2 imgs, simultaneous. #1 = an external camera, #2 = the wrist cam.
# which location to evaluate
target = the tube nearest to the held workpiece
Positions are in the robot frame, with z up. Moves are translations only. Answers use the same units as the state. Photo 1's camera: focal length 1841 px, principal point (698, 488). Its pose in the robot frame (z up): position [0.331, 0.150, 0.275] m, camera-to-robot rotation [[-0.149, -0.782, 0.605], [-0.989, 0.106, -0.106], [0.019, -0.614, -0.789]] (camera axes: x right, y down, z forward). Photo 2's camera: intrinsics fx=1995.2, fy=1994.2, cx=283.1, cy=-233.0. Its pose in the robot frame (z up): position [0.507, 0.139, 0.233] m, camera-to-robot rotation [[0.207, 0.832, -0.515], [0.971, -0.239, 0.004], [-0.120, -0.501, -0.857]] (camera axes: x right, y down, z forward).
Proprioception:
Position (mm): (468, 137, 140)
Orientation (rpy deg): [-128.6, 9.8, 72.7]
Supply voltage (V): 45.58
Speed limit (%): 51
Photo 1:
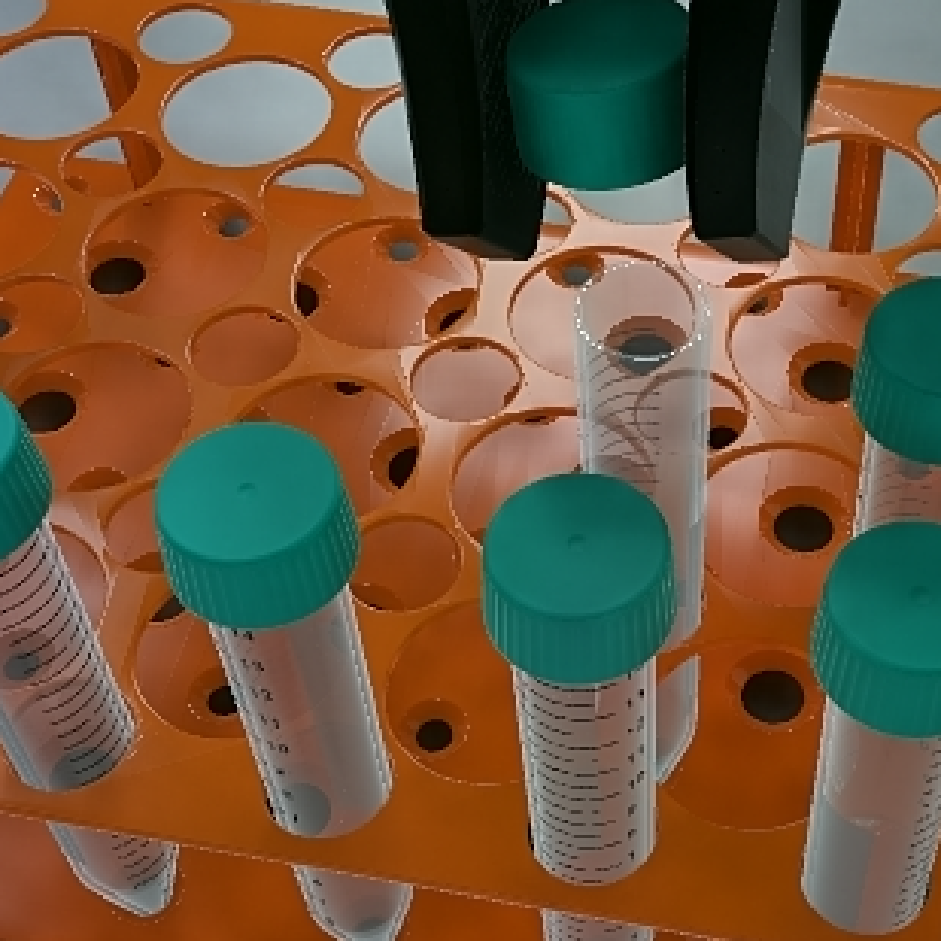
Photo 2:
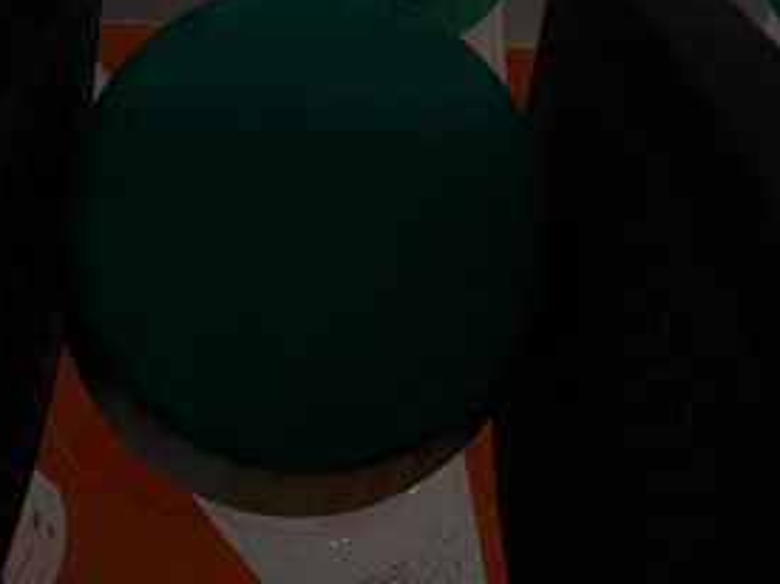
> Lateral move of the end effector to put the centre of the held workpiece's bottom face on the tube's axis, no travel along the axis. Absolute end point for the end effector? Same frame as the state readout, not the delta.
(467, 135, 140)
